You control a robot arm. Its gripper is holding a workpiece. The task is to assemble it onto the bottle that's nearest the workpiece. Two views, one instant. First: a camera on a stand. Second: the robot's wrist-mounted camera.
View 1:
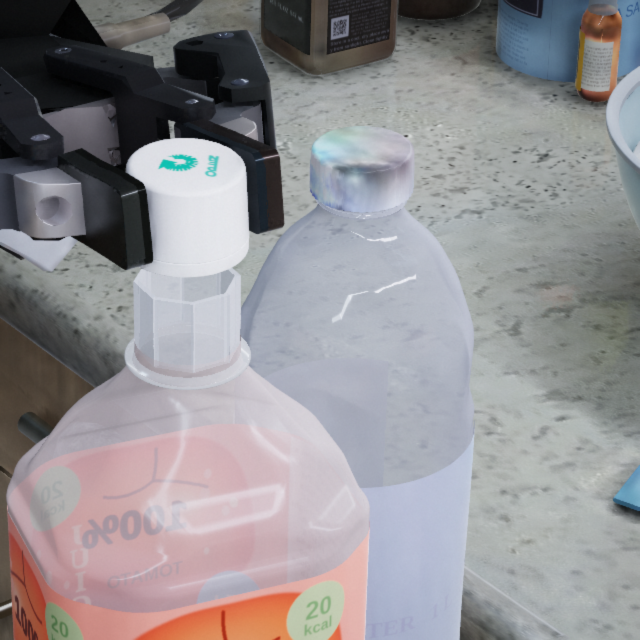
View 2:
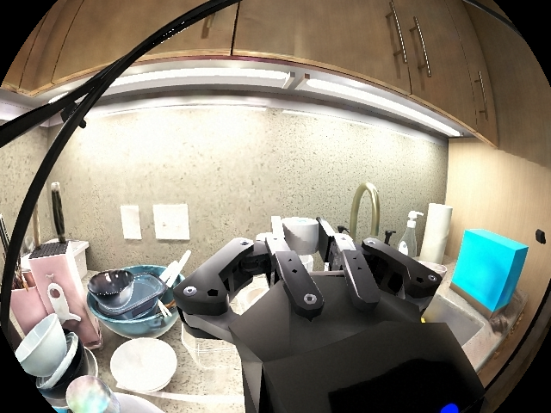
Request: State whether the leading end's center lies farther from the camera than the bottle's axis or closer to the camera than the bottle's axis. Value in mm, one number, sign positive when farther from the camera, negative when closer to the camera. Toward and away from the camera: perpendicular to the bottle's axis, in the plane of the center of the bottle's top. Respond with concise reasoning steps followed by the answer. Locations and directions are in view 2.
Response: View 2: leading end at (298, 248), bottle at (297, 257)
View 1: leading end at (184, 244), bottle at (187, 278)
Let g be the gap along the axis, d the offset away from view 2's camera, and s the offset to the right in view 2
s ≈ 0.1 mm
In view 2 it looks 7.2 mm out along the axis: 0.92 g + 0.4 d = 7.2
In view 1 it looks 8.4 mm out along the axis: 0.87 g - 0.47 d - 0.15 s = 8.4
Solving: g = 8.6 mm, d = -1.9 mm
Answer: -1.9
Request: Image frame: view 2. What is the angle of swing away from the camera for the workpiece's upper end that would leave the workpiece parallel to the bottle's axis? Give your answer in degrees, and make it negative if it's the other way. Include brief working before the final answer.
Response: If it were straight, the workpiece would be seen about 69° from end-on
It's seen about 71° from end-on
Its upper end leans 71 - 69 = 2° farther from the camera, so its leading end points closer to the camera
Answer: -2
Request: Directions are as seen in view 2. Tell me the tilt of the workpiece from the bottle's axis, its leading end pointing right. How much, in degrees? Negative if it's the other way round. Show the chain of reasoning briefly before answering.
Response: Leading end at (298, 248)
20 mm back along its center line: (299, 224)
If it were straight, that would be at (299, 224)
The difference has a component of 0.3 px left
At about 1.27 px/mm, that's 0.3 / 1.27 = 0.2 mm
Its upper end leans asin(0.2 / 20) = 1° that way, so its leading end points right
Answer: 1
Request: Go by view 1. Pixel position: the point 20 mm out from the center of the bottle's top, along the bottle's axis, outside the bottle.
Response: (186, 208)
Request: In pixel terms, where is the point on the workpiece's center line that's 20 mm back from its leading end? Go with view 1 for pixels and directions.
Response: (185, 175)
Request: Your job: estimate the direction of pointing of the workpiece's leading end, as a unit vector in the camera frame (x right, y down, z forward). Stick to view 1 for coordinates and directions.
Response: [-0.05, 0.85, 0.53]
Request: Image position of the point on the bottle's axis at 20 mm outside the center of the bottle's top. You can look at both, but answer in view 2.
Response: (299, 234)
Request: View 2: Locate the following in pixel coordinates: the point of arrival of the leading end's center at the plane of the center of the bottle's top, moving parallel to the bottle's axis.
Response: (297, 258)
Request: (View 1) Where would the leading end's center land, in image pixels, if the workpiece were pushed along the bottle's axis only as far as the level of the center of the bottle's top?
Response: (184, 274)
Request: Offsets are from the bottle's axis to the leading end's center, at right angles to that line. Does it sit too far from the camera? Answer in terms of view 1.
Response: Yes.
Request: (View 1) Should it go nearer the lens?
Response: Yes
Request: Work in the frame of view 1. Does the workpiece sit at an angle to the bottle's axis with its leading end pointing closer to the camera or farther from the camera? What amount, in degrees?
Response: farther, 2 degrees
